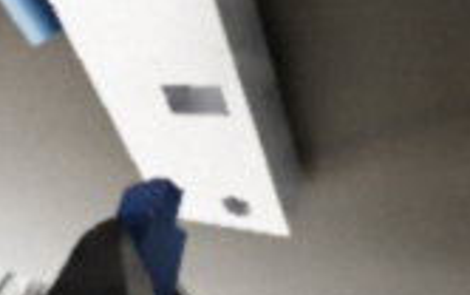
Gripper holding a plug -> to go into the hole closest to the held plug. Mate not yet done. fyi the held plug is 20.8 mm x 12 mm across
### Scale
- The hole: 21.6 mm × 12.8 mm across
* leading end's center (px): [151, 190]
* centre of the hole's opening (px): [194, 100]
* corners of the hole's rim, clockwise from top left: [159, 85], [219, 83], [230, 116], [172, 114]
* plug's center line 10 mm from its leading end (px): [140, 226]
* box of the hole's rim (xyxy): [159, 83, 230, 116]
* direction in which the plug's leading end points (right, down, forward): [0.22, -0.65, 0.73]
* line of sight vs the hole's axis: 47°
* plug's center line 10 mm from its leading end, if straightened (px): [133, 223]
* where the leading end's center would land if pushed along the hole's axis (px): [200, 102]
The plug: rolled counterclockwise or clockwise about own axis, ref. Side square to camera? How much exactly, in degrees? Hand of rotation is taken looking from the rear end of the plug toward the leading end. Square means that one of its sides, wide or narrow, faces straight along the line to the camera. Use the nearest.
clockwise, 36°
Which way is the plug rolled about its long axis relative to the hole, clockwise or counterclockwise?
counterclockwise
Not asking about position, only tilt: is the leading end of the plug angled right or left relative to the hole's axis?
left
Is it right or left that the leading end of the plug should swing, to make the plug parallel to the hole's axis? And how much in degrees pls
right, 11°
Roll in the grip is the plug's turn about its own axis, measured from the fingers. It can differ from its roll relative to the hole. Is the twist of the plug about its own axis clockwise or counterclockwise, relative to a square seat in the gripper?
counterclockwise
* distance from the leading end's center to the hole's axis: 2 mm
